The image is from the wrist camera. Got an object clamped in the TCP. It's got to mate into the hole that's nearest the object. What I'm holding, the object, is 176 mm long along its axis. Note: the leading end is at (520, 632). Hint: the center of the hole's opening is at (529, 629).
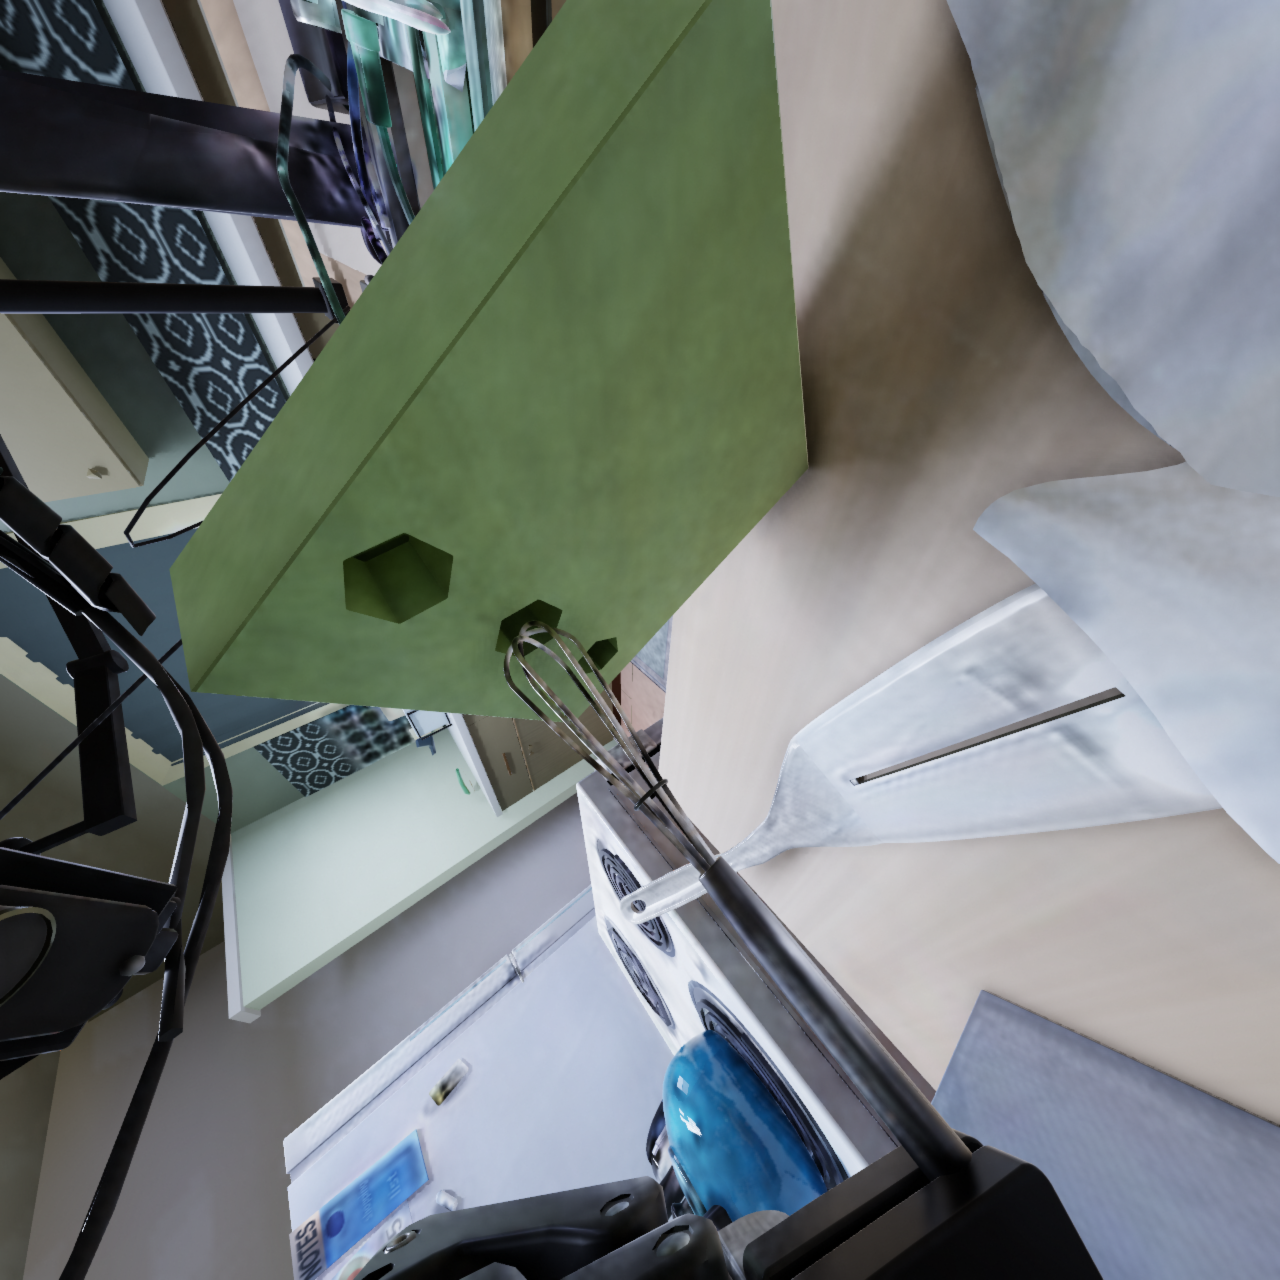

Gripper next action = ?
Swing the object's tail end 4 degrees towards the camera, pivoting on its leading end. Move the object 2.2 mm right and 5.7 mm away from the camera. Then slide it straight in.

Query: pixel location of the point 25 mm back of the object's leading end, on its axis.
(581, 708)

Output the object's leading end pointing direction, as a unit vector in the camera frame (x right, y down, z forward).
[-0.64, -0.67, 0.38]

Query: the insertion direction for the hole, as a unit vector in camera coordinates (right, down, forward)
[-0.62, -0.64, 0.45]

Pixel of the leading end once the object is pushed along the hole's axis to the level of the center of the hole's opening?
(513, 623)
